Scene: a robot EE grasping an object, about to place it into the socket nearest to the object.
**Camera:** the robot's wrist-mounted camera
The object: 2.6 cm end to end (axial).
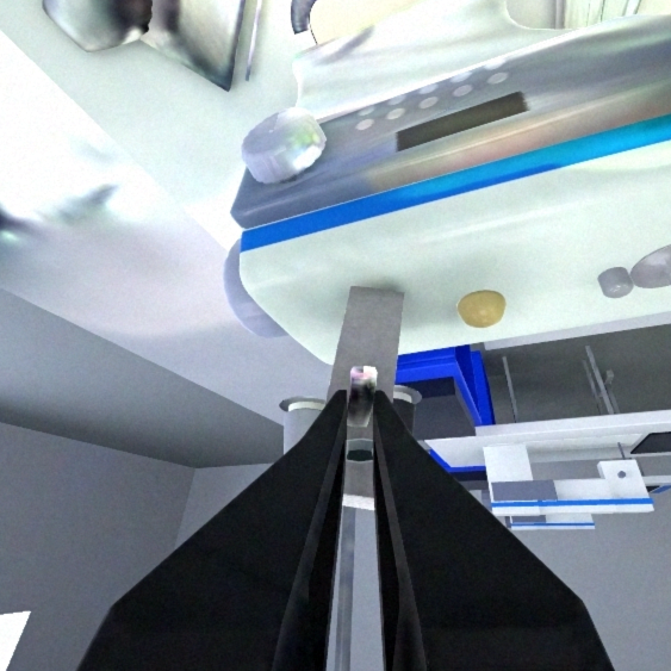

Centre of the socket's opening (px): (360, 450)
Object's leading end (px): (357, 420)
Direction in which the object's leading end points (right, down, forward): [-0.11, 0.74, 0.66]
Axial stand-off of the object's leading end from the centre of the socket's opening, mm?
Unclear when looking along the axis: roughly 13 to 28 mm. A side view would help.
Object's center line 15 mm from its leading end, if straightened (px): (358, 406)
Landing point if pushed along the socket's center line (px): (356, 433)
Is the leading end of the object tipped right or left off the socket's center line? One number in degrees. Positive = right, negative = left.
-3
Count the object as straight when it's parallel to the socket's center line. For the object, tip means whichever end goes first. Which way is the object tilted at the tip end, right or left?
Left
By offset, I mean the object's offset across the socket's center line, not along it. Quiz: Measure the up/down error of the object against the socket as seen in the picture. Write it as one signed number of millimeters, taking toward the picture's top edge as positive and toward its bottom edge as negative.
+6.0 mm
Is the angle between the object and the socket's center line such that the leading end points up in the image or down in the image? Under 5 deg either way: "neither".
Down
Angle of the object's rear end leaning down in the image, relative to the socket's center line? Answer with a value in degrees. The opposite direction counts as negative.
-14
